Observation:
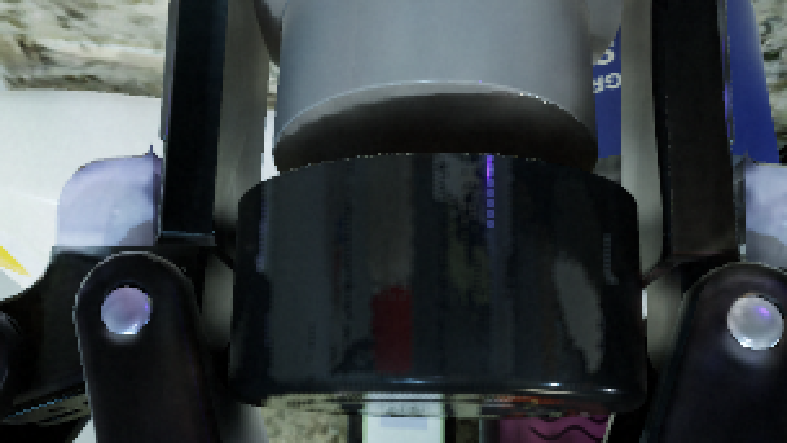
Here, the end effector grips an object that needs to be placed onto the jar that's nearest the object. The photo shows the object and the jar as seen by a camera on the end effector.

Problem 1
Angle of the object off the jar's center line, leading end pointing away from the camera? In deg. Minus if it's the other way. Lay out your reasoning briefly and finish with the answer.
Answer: If it were straight, the object would be seen about 67° from end-on
It's seen about 75° from end-on
Its rear end leans 75 - 67 = 8° away from the camera, so its leading end points toward the camera
Final answer: -8

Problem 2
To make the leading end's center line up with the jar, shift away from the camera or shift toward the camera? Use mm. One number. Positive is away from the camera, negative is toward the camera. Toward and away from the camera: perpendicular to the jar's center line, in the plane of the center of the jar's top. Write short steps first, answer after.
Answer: Leading end at [433, 216], jar at [432, 167]
Gap along the axis ≈ 7.4 mm
Pushed straight on, it lands at [433, 159]
Its miss has a component of 8.7 px toward the camera
Scale that way ≈ 3.73 px/mm
Offset = 8.7 / 3.73 = 2.3 mm
Final answer: 2.3
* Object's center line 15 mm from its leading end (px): [433, 347]
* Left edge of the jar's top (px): [272, 167]
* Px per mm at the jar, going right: 8.3
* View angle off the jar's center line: 64°
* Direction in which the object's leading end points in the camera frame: [0.02, -0.97, 0.25]
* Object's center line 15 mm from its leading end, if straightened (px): [432, 344]
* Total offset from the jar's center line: 2.3 mm
